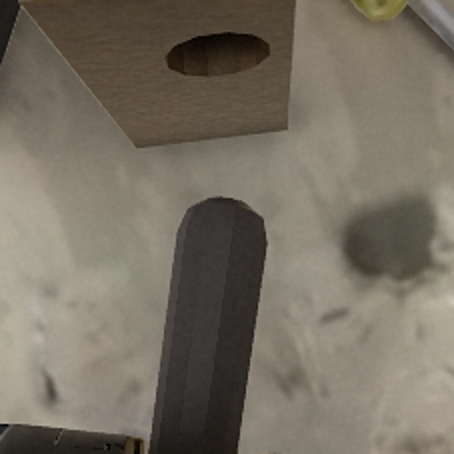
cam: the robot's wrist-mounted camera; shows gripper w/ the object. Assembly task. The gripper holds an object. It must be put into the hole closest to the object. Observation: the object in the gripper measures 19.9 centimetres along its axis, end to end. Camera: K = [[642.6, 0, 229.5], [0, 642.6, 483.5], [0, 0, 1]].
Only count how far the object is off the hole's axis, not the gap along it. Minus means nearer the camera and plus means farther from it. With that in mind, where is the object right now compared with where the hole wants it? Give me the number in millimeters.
+4.4 mm
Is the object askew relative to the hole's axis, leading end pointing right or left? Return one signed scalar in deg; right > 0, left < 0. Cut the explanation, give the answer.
12
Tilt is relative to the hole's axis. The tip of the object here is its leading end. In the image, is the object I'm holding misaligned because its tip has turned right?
Yes
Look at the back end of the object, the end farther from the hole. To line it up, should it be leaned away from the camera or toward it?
Away
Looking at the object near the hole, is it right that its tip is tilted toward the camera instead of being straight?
No
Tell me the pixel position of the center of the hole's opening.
x=217, y=56
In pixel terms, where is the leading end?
x=227, y=204
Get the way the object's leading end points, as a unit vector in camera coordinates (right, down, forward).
[0.12, -0.99, -0.11]
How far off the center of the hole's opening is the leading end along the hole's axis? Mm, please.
32.0 mm
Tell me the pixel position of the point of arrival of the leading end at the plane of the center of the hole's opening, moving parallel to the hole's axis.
x=214, y=64
